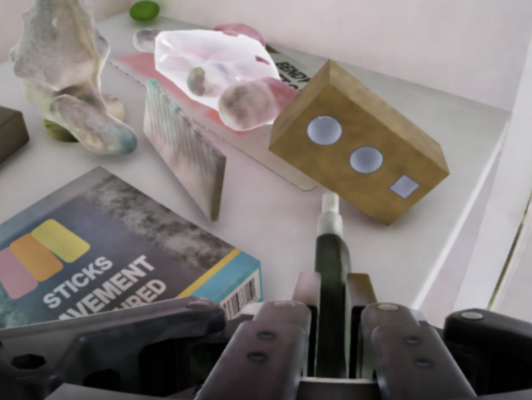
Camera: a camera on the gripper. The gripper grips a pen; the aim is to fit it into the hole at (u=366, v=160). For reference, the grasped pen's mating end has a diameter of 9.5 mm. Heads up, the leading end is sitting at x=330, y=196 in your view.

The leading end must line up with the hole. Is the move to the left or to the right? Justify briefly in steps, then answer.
Leading end at x=330, y=196, hole at x=366, y=160
Gap along the axis ≈ 23.3 mm
Pushed straight in, it lands at x=330, y=161
Its miss has a component of 35.8 px to the left
Scale that way ≈ 2.37 px/mm
Offset = 35.8 / 2.37 = 15.1 mm
Answer: right
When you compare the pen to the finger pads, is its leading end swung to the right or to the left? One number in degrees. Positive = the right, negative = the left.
-2
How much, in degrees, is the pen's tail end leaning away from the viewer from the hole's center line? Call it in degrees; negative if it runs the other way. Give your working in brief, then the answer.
If it were straight, the pen would be seen about 39° from end-on
It's seen about 47° from end-on
Its tail end leans 47 - 39 = 8° away from the viewer, so its leading end points toward the viewer
Answer: +8
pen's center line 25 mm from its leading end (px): x=330, y=248
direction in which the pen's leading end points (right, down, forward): [-0.03, -0.64, 0.77]
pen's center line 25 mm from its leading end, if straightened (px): x=330, y=242
